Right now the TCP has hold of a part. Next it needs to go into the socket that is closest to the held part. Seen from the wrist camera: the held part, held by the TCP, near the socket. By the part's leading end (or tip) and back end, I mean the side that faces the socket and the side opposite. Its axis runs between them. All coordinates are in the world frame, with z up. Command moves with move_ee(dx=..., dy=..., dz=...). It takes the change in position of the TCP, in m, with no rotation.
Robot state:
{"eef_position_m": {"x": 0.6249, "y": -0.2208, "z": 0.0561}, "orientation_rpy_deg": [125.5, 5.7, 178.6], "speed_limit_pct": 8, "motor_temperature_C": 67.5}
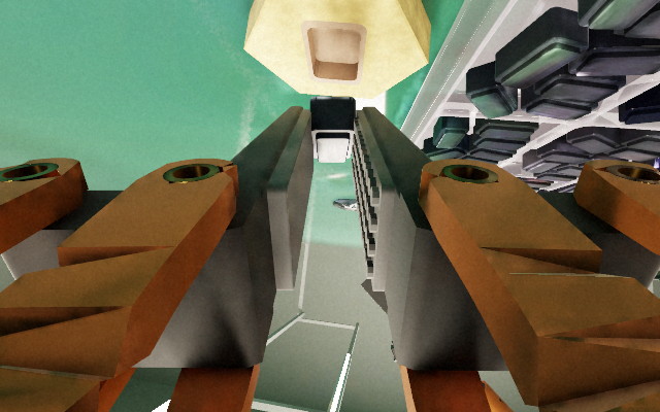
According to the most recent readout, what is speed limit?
8%
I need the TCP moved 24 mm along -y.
move_ee(dx=0.0000, dy=-0.0240, dz=0.0000)
